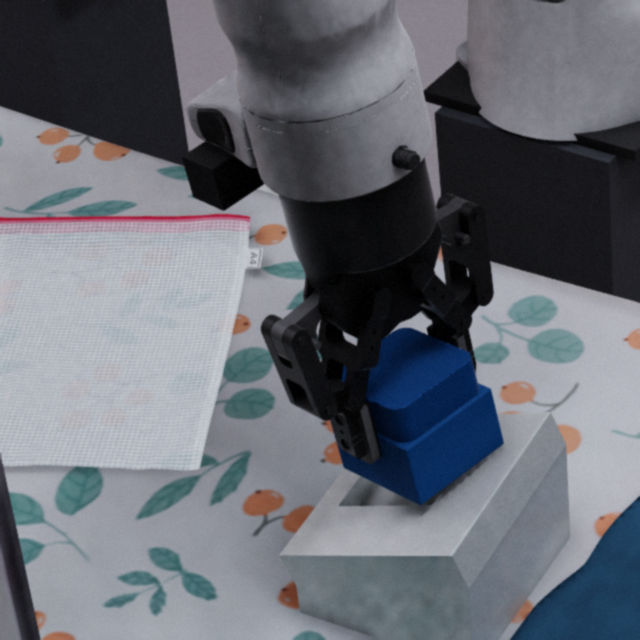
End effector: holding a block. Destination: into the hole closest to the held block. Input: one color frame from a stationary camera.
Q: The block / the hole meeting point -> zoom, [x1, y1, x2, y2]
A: [240, 280, 590, 630]
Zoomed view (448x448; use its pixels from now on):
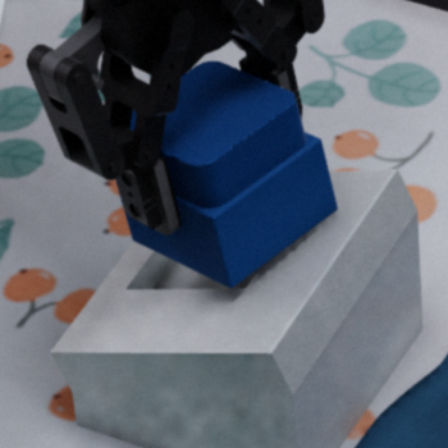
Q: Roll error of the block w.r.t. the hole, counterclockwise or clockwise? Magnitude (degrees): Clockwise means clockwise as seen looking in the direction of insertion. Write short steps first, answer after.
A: Across its leading end, its midline runs from (180, 265) to (288, 186)
Matched to the hole, that would run from (198, 271) to (270, 181)
So it's rolled about 18° clockwise
Answer: 18 degrees clockwise
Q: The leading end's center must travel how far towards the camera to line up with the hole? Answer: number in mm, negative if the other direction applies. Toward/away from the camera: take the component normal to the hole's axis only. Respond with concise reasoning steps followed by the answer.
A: Leading end at (235, 225), hole at (220, 240)
Gap along the axis ≈ 9.1 mm
Pushed straight in, it lands at (243, 242)
Its miss has a component of 12.9 px closer to the camera
Scale that way ≈ 1.18 px/mm
Offset = 12.9 / 1.18 = 10.9 mm
Answer: -10.9
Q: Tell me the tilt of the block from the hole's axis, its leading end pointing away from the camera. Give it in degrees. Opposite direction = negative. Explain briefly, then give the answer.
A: If it were straight, the block would be seen about 61° from end-on
It's seen about 55° from end-on
Its back end leans 61 - 55 = 6° closer to the camera, so its leading end points farther from the camera
Answer: 6
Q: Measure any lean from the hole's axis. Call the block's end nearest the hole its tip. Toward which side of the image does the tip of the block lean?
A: Left
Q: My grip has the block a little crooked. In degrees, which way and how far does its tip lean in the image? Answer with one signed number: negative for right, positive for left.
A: 10°
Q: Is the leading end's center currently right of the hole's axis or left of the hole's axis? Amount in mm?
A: 8.3 mm right
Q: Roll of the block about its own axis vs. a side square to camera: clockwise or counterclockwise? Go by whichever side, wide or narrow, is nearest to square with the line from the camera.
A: counterclockwise
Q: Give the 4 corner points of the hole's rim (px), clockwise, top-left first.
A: (195, 194), (315, 190), (246, 288), (125, 289)
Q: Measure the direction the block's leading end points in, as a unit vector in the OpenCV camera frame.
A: [0.23, 0.82, 0.52]
